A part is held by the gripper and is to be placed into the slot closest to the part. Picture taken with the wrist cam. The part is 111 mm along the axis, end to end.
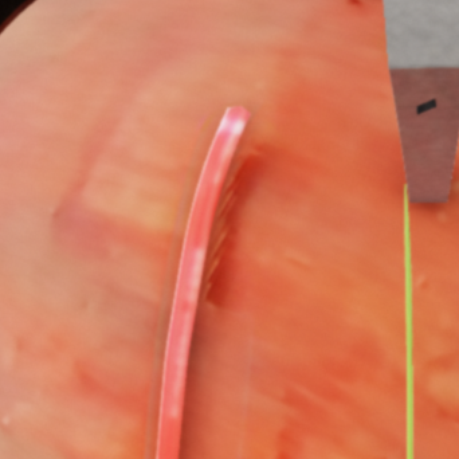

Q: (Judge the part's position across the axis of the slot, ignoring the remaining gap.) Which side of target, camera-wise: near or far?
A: Near.

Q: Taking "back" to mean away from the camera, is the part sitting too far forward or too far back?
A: too far forward

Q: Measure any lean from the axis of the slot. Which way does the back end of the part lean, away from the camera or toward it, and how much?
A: Toward the camera, 8 degrees.

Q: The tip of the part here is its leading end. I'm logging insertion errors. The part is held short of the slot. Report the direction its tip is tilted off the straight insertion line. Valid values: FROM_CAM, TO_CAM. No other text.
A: FROM_CAM

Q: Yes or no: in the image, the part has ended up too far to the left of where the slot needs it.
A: Yes

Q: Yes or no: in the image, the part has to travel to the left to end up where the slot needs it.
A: No
